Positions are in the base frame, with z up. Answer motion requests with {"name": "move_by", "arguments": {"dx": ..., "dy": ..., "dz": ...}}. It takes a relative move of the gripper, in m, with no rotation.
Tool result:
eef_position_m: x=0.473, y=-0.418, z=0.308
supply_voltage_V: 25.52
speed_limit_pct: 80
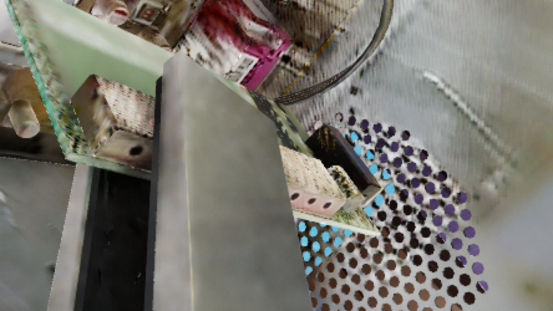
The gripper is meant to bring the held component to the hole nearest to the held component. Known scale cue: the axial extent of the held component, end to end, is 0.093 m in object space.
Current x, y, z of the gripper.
x=0.473, y=-0.418, z=0.308
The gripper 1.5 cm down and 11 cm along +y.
{"name": "move_by", "arguments": {"dx": 0.000, "dy": 0.110, "dz": -0.015}}
